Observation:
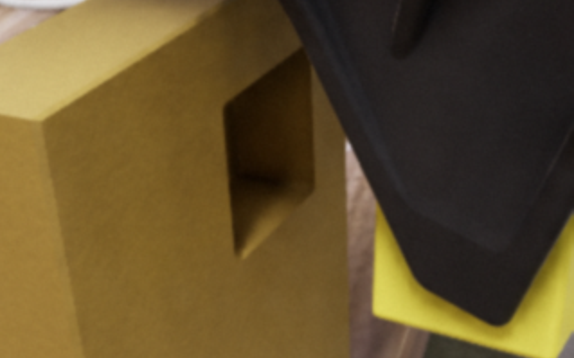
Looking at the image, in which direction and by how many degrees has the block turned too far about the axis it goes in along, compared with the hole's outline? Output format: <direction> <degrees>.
clockwise 3
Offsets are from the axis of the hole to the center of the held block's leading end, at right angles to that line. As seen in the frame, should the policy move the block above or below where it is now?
Above
